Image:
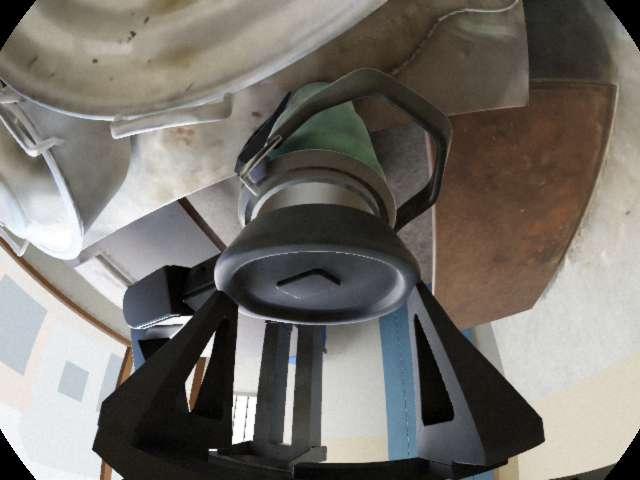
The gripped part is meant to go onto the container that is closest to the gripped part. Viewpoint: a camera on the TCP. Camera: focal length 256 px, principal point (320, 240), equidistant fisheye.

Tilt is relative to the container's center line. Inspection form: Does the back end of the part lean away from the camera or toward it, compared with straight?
The back end leans 9° away from the camera.
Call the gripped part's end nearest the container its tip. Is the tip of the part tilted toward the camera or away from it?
toward
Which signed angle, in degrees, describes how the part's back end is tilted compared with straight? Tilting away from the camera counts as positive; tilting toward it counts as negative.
+9°
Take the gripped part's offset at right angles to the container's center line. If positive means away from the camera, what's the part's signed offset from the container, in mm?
-3.8 mm
